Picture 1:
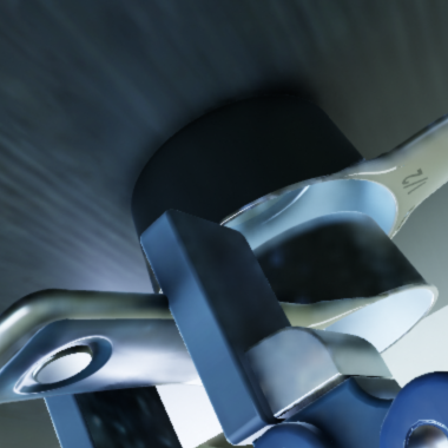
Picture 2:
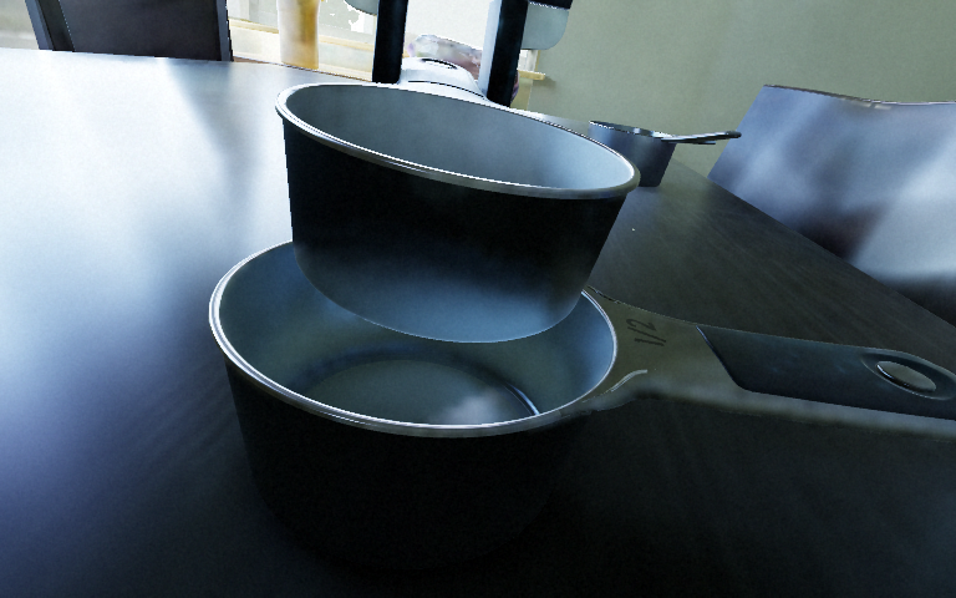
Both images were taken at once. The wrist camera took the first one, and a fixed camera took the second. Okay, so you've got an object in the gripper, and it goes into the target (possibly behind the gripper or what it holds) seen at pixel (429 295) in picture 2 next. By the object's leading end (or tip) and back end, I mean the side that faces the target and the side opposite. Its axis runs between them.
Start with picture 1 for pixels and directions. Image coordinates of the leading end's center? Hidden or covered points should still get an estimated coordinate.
[285, 274]

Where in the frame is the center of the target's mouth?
[281, 267]

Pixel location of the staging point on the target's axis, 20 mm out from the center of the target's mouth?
[314, 328]

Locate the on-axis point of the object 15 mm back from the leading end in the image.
[314, 320]

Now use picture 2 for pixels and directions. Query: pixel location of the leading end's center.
[441, 262]

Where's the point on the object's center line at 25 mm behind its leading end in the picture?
[465, 131]

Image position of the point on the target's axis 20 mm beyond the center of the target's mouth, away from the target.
[442, 190]

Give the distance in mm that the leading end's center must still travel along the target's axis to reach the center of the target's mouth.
4.8 mm

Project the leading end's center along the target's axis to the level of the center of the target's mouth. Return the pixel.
[438, 284]

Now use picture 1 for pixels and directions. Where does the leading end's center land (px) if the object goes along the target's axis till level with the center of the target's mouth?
[277, 259]

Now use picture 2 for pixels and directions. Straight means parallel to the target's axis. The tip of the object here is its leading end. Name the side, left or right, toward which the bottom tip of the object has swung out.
left

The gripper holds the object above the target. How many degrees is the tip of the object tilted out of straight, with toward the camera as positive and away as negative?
-5°

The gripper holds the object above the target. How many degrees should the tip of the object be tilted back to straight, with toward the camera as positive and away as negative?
+5°

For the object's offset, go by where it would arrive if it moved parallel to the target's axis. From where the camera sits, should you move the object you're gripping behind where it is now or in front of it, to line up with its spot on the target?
In front

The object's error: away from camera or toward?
Away from the camera.

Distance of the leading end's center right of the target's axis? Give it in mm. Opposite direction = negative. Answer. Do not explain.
1.5

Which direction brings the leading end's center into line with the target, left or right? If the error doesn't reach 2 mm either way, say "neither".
neither

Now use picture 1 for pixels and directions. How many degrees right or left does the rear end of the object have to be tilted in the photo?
4° left.

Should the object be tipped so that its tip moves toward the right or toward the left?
Its tip should move toward the right.
